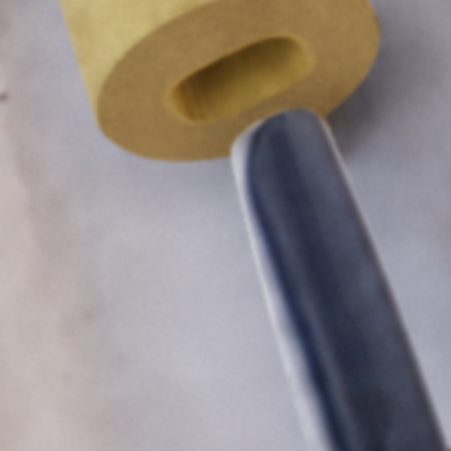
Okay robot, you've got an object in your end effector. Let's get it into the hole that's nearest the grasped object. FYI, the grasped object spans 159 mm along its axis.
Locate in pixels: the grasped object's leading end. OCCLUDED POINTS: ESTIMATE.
(273, 124)

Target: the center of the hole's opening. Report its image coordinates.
(240, 80)

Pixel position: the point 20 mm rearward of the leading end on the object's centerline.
(314, 250)

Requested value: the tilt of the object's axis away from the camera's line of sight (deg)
50°

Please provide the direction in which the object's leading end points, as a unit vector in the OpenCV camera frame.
[-0.25, -0.76, 0.59]

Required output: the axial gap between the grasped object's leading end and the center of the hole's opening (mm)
6.3 mm

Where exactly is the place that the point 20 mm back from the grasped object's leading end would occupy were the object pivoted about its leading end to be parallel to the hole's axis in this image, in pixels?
(324, 264)

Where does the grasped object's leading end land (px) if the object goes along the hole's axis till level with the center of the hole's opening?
(258, 83)

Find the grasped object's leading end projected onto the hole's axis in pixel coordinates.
(255, 121)

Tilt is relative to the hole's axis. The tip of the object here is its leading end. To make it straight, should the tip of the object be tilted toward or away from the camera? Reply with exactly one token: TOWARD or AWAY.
TOWARD

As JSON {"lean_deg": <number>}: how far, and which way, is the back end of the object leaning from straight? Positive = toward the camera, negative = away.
{"lean_deg": 11}

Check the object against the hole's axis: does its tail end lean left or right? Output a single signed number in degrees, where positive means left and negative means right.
1

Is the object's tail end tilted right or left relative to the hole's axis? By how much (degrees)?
left, 1°

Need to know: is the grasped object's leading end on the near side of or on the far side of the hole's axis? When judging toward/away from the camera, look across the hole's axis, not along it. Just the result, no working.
far side
